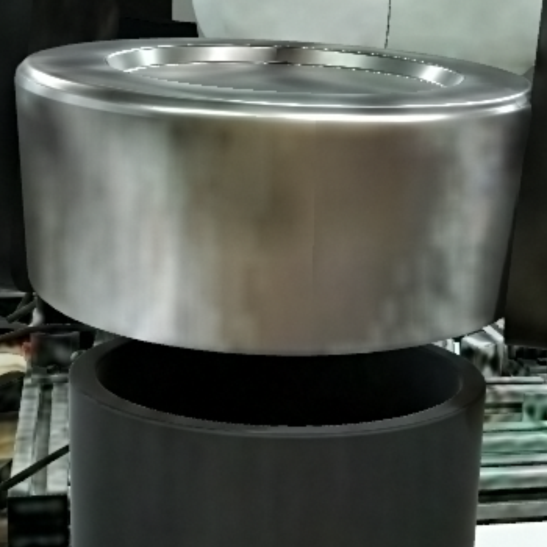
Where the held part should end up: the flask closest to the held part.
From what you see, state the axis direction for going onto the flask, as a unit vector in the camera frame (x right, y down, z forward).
[-0.07, 0.97, 0.25]
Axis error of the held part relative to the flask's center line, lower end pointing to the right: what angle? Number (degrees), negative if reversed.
1
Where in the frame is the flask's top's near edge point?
(281, 435)
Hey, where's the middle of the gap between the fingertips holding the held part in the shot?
(272, 347)
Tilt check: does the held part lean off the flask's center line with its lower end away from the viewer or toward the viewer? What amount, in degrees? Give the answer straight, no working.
away, 6 degrees
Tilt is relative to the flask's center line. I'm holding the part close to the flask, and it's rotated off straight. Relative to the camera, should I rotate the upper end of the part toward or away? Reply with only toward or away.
away
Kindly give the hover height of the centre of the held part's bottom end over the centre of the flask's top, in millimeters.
11 mm
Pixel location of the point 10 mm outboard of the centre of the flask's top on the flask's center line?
(286, 284)
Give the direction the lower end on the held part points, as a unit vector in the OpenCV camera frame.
[-0.07, 0.94, 0.34]
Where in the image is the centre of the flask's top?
(283, 367)
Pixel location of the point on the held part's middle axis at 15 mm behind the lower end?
(288, 143)
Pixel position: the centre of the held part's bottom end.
(286, 272)
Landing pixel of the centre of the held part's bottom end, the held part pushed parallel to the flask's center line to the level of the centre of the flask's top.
(283, 367)
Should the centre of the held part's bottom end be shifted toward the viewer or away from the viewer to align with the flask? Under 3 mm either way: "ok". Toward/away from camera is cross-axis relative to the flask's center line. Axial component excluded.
ok
